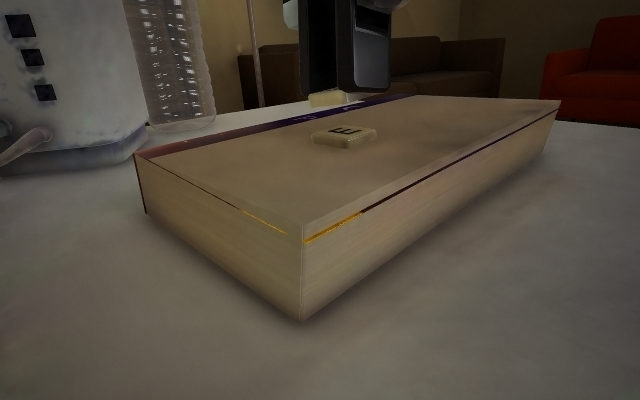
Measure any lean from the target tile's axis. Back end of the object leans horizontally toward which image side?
Left
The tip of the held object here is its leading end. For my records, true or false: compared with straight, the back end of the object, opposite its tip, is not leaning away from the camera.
False
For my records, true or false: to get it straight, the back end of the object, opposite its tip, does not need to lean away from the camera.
True
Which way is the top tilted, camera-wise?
Away from the camera.
